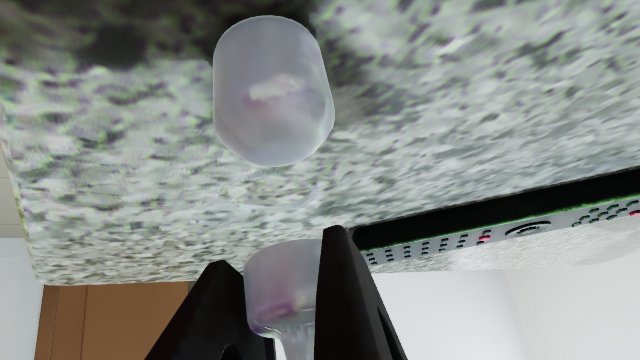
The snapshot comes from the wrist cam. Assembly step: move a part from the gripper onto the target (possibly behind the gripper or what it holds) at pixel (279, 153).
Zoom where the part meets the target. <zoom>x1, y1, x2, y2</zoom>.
<zoom>80, 40, 400, 360</zoom>
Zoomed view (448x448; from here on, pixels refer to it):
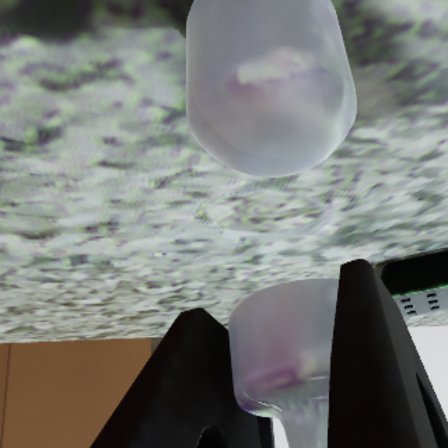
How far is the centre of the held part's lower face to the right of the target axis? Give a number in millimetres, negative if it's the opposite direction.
+1.0
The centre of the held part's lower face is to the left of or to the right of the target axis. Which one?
right
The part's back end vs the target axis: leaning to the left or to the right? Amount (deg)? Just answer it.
0°
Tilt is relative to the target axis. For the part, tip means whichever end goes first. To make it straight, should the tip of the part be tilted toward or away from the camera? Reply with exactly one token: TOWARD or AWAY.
TOWARD
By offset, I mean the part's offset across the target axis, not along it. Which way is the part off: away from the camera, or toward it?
away
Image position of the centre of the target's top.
(279, 158)
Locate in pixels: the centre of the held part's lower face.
(304, 308)
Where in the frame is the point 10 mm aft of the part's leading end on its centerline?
(312, 374)
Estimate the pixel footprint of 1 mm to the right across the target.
5.9
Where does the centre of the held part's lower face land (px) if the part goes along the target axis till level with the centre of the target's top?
(285, 160)
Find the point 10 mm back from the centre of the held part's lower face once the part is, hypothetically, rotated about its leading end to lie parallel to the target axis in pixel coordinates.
(313, 376)
